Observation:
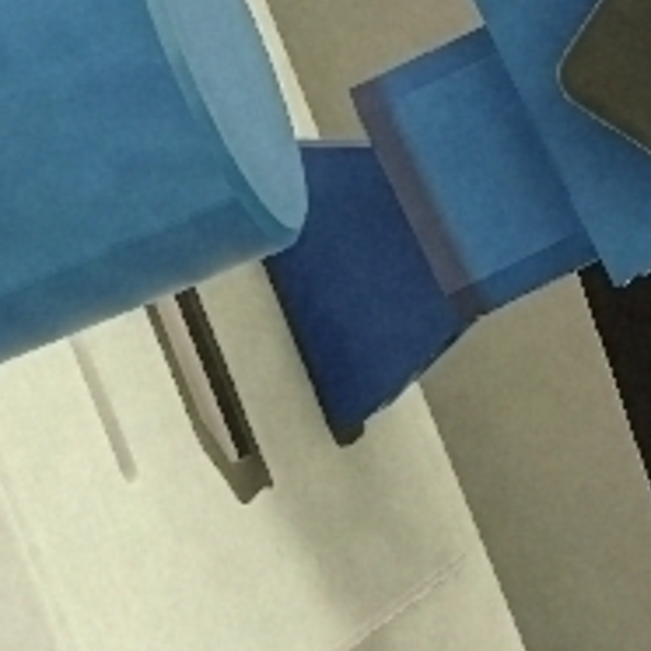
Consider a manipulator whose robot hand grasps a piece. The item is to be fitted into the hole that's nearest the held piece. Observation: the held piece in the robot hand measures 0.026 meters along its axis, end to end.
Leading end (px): (408, 206)
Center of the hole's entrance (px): (184, 331)
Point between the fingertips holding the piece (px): (643, 134)
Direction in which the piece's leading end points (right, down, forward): [-0.88, 0.44, 0.16]
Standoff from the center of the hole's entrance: 17.1 mm
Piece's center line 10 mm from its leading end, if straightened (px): (549, 150)
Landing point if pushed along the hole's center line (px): (171, 301)
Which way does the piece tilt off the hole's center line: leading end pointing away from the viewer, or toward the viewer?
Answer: Toward
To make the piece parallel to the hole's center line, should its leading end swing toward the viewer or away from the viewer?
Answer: Away
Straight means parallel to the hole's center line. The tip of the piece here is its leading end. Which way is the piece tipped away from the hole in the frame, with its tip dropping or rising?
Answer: dropping
